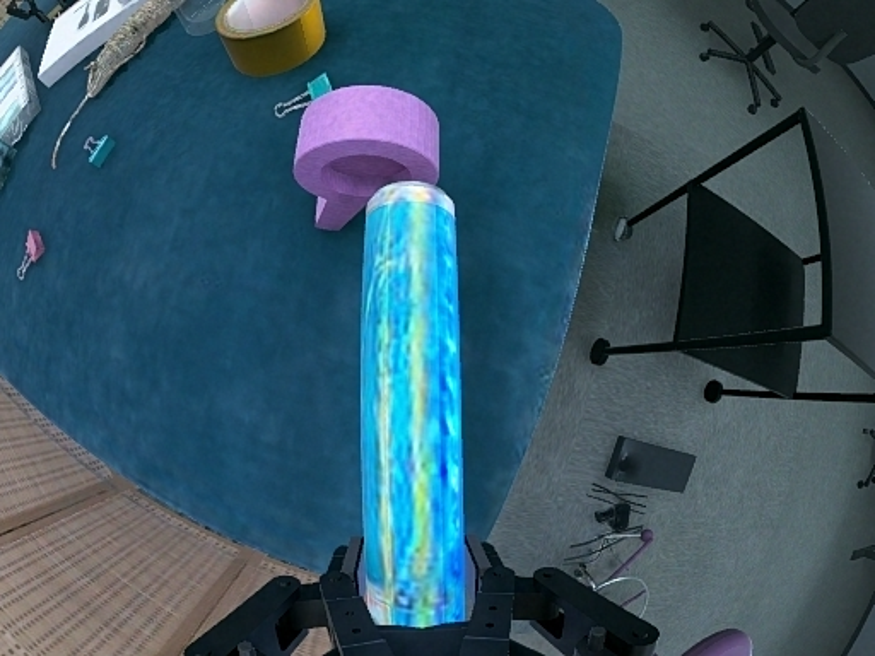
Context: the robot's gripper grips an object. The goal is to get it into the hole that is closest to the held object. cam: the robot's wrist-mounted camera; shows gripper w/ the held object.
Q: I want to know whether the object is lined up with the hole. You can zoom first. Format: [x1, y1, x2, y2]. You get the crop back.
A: [140, 80, 640, 580]
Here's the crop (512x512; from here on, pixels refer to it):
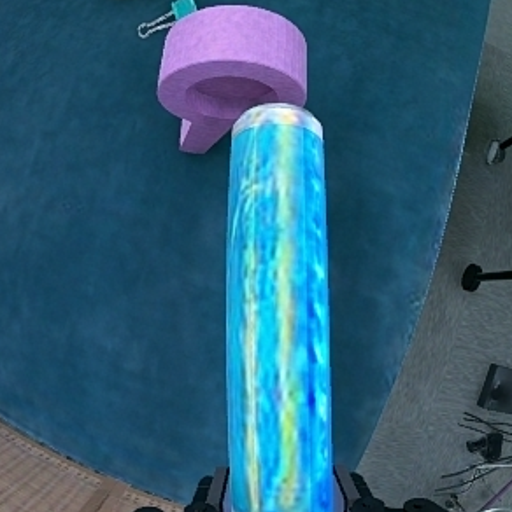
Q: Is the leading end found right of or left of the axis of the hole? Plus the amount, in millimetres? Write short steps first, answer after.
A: Leading end at [277, 124], hole at [231, 99]
Gap along the axis ≈ 14.7 mm
Pushed straight in, it lands at [278, 99]
Its miss has a component of 46.8 px right
Scale that way ≈ 1.89 px/mm
Offset = 46.8 / 1.89 = 24.8 mm
=> Right, 24.8 mm
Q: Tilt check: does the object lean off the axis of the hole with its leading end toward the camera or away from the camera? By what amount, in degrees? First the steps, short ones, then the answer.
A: If it were straight, the object would be seen about 66° from end-on
It's seen about 58° from end-on
Its rear end leans 66 - 58 = 8° toward the camera, so its leading end points away from the camera
=> Away, 8°
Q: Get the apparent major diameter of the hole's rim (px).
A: 95 px
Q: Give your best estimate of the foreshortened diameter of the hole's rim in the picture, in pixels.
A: 43 px
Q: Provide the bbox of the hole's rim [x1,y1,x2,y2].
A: [184, 76, 278, 119]
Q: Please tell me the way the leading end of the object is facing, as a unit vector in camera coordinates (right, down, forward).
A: [-0.02, -0.97, 0.22]
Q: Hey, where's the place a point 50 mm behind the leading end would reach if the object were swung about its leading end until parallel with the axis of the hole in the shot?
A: [275, 218]
